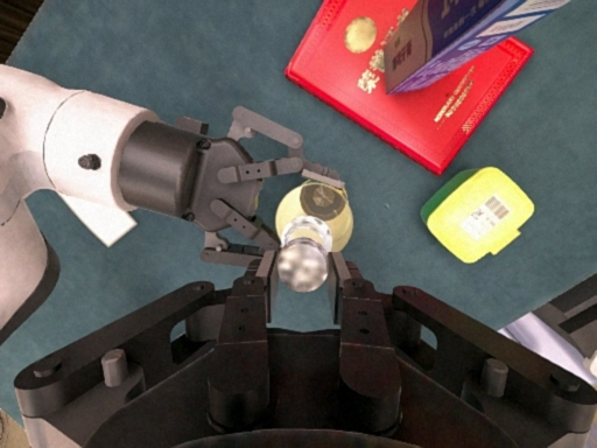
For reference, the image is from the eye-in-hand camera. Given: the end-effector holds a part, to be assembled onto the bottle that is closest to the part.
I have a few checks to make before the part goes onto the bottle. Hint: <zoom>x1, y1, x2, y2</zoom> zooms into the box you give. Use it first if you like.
<zoom>250, 210, 370, 330</zoom>
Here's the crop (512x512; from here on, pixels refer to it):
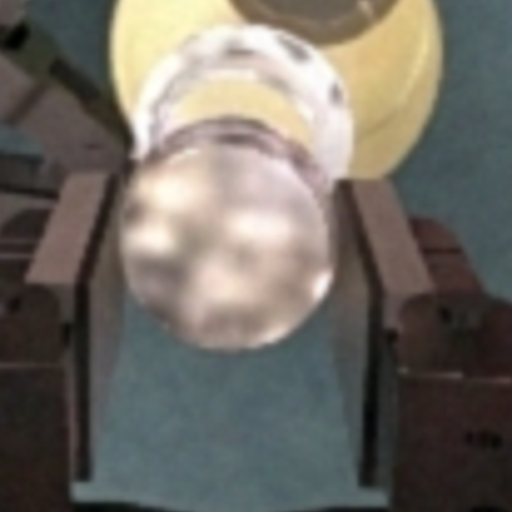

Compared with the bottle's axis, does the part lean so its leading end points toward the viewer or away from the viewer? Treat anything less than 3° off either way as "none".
Away

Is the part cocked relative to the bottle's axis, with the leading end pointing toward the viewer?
No

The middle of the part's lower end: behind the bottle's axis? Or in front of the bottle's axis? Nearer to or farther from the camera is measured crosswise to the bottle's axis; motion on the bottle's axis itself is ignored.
Behind

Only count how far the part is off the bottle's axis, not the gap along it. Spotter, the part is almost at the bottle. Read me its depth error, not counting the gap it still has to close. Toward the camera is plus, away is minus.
-5 mm

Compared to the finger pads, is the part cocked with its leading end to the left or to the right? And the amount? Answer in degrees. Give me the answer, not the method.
0°

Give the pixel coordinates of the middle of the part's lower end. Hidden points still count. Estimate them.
[228, 220]

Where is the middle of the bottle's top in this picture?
[235, 155]

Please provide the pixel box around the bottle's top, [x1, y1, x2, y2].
[146, 68, 325, 240]

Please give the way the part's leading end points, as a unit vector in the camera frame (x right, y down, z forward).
[0.02, -0.11, 0.99]

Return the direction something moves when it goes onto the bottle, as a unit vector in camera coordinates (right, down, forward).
[0.13, -0.23, 0.96]

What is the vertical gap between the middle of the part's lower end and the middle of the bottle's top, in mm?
10

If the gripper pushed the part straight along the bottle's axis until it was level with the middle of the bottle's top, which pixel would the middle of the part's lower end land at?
[236, 195]

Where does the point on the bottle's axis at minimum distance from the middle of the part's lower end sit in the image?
[227, 178]

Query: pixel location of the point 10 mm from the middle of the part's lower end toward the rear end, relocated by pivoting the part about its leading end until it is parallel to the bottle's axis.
[219, 250]
